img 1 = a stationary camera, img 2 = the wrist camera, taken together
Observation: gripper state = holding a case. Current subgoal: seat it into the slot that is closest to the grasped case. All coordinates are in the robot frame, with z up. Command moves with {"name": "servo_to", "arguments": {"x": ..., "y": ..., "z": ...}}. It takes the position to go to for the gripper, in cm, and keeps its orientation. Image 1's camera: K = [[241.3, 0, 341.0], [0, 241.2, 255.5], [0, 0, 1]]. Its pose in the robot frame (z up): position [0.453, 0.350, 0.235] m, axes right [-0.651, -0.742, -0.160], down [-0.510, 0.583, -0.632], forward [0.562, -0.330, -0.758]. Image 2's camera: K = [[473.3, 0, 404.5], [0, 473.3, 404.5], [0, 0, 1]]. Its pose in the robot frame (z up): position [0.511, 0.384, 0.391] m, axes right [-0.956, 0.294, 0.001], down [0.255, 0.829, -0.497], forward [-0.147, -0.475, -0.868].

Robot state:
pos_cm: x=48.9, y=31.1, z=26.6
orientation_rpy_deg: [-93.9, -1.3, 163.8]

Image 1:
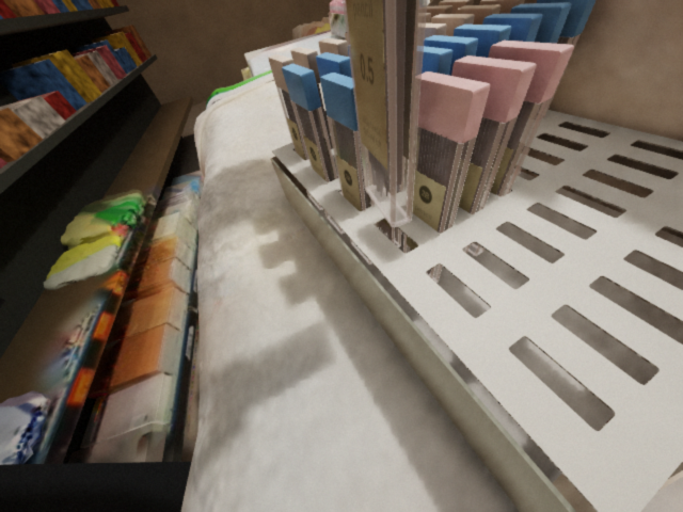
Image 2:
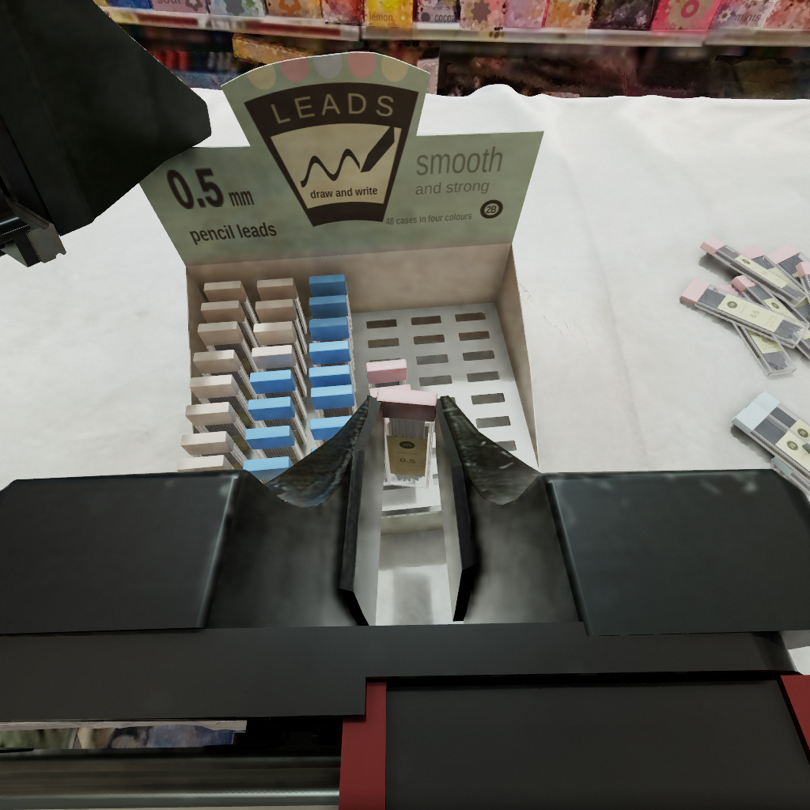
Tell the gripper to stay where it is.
{"name": "servo_to", "arguments": {"x": 48.9, "y": 31.1, "z": 26.6}}
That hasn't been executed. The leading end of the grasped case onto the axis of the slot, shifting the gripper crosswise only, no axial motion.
{"name": "servo_to", "arguments": {"x": 49.2, "y": 30.4, "z": 26.6}}
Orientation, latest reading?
[-93.9, -1.3, 163.8]
